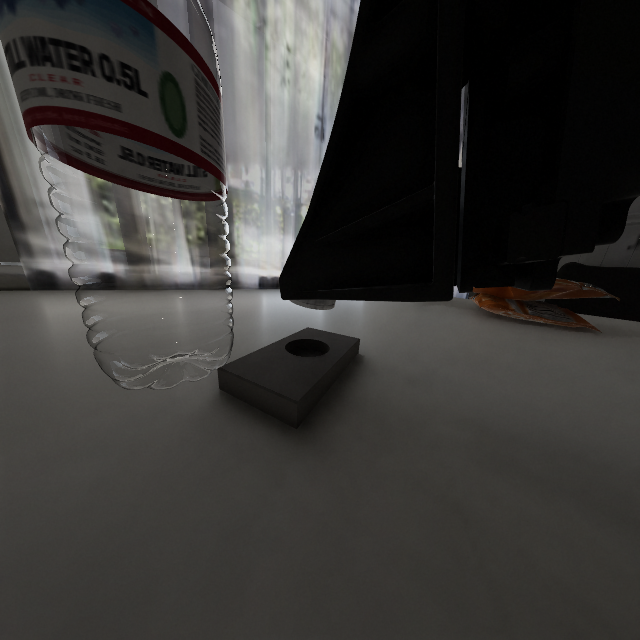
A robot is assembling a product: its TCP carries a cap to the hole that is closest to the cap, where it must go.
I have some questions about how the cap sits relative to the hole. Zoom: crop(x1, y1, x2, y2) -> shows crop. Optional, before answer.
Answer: crop(260, 270, 360, 370)
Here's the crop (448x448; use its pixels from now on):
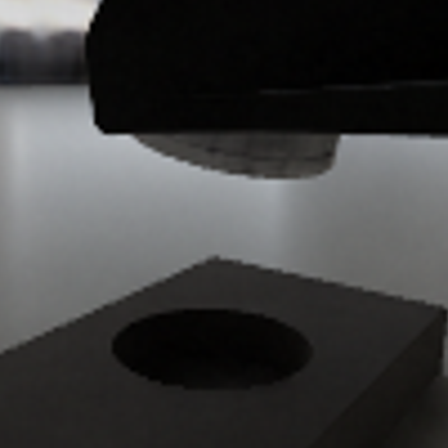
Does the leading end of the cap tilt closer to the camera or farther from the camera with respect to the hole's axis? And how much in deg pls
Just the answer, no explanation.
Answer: 7° farther
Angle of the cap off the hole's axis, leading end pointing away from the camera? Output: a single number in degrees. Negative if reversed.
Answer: 7
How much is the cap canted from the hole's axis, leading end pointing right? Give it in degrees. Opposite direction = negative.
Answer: -8
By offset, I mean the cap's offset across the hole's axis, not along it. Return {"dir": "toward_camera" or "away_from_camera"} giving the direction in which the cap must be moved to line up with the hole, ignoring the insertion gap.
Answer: {"dir": "away_from_camera"}
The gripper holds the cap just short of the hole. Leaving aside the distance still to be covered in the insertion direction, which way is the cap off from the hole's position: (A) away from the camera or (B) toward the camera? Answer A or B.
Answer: B
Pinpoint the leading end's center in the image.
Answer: [230, 139]
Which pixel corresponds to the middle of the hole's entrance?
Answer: [213, 344]
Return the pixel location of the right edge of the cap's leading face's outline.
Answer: [333, 158]
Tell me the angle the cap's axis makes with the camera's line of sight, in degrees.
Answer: 73
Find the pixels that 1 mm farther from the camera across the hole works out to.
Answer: 2.7
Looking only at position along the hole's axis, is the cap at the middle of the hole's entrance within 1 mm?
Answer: no
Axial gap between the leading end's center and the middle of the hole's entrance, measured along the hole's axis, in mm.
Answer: 31.7 mm
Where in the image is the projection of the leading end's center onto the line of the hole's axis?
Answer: [222, 134]
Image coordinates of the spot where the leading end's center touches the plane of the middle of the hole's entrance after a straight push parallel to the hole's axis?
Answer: [220, 357]
